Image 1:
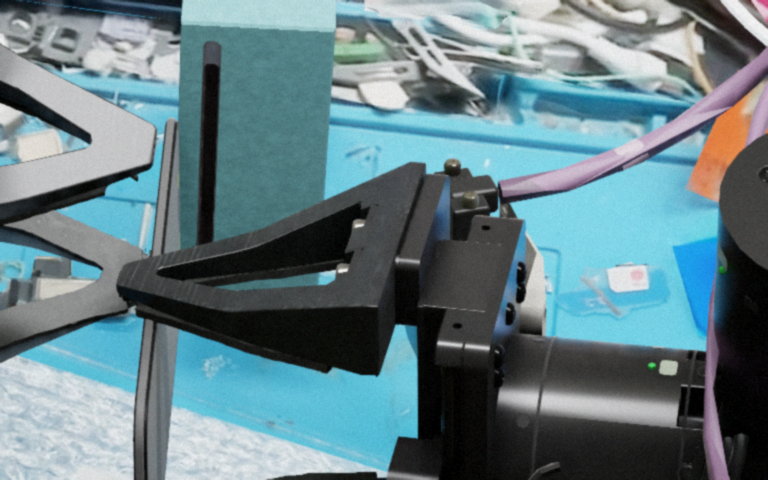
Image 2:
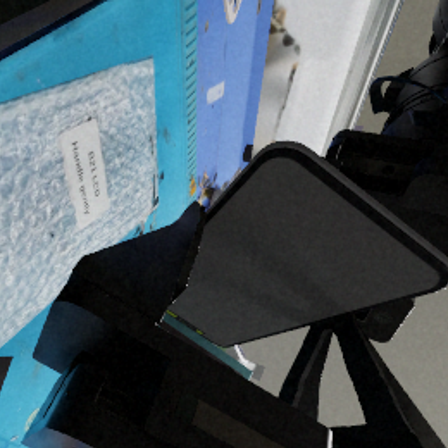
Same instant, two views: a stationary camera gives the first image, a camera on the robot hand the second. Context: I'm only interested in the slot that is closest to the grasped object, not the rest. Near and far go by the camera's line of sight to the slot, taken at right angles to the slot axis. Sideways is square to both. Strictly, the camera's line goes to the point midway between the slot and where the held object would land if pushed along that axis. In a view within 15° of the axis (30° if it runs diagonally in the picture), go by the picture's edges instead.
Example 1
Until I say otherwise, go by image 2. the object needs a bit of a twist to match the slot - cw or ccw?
cw
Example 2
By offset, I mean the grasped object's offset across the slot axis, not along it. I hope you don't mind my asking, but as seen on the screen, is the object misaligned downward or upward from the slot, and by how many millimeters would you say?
Upward, 16.7 mm
